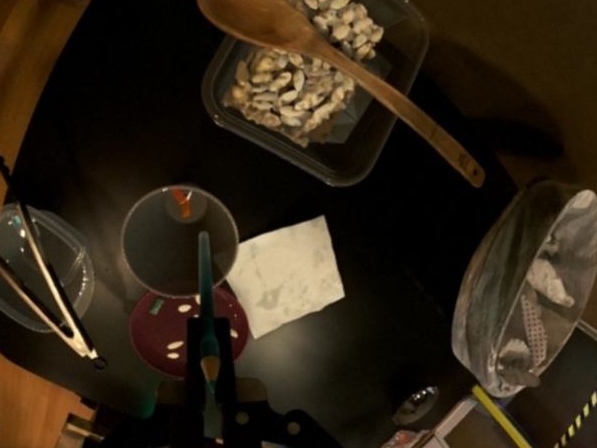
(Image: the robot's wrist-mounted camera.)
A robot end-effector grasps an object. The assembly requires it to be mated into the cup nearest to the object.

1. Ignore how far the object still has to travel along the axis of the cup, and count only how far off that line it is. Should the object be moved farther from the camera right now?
Yes
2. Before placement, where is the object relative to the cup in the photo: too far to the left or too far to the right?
It's too far to the right.
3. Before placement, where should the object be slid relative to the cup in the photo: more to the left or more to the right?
It should be slid more to the left.
